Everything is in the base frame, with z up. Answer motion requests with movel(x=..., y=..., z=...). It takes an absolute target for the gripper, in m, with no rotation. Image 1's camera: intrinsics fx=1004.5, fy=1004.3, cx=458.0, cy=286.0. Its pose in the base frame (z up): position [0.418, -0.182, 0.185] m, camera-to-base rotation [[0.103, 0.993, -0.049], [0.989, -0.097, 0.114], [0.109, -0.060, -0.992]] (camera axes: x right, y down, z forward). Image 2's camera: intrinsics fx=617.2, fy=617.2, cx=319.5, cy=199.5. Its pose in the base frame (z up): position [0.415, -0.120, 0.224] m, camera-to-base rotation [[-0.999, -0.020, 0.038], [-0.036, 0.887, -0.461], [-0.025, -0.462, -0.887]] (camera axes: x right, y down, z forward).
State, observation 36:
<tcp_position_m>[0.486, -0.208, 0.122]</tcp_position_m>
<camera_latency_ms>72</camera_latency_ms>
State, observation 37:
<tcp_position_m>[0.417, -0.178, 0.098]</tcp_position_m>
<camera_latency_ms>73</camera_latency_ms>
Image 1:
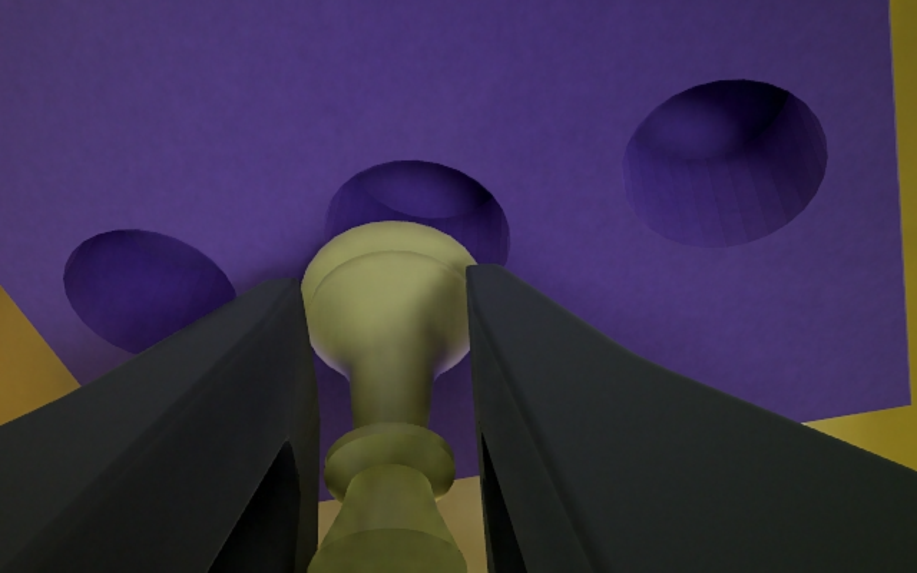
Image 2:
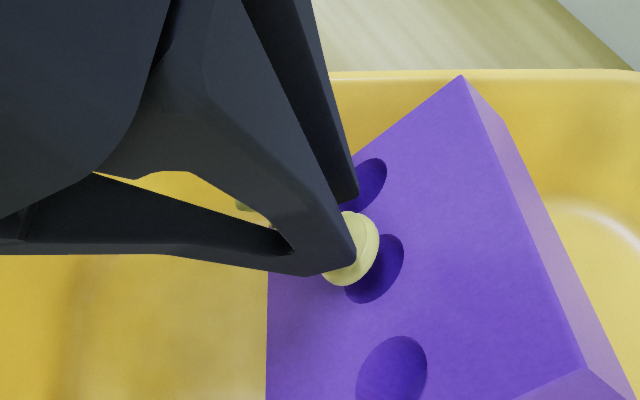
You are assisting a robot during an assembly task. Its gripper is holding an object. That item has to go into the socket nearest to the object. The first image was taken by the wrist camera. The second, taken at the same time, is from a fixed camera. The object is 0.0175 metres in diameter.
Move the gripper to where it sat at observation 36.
movel(x=0.486, y=-0.208, z=0.122)
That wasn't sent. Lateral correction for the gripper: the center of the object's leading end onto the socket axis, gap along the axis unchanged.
movel(x=0.416, y=-0.176, z=0.100)
